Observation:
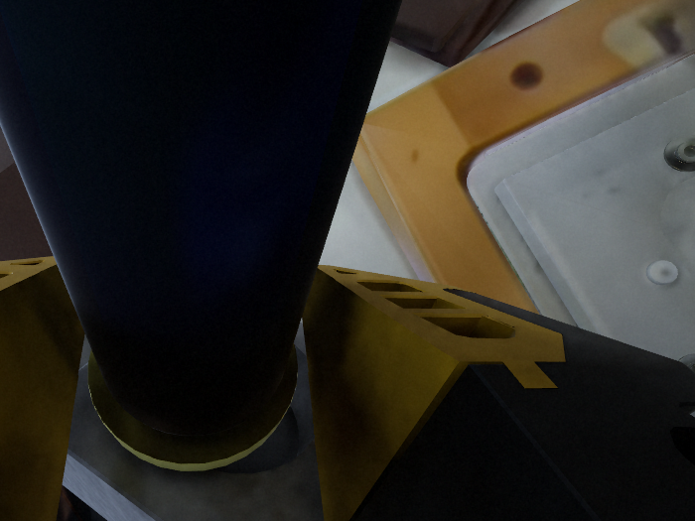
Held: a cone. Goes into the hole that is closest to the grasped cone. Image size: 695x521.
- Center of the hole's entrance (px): (237, 383)
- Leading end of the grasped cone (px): (197, 368)
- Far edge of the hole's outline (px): (247, 321)
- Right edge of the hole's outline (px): (324, 399)
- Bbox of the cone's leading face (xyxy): [95, 292, 291, 470]
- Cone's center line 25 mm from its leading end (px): (196, 326)
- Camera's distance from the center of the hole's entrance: 11.9 cm
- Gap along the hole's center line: 0.9 cm
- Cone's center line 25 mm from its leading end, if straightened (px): (205, 311)
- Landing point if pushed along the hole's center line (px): (195, 384)
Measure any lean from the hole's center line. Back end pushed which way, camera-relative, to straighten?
Away from the camera.
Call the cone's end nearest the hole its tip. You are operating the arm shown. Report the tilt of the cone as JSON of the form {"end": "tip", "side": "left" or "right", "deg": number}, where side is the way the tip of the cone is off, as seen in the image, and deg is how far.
{"end": "tip", "side": "right", "deg": 2}
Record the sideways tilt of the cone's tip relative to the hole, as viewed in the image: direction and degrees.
Right, 2°
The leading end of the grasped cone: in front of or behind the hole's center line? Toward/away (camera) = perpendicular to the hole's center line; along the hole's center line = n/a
In front
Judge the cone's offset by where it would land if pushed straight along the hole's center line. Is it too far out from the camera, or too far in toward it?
Too far in toward the camera, 4 mm.
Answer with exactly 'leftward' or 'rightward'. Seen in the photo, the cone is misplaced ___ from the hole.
leftward
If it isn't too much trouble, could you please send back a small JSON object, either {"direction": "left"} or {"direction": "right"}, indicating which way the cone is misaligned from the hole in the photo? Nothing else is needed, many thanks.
{"direction": "left"}
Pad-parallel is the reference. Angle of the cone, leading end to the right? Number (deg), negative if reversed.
-1
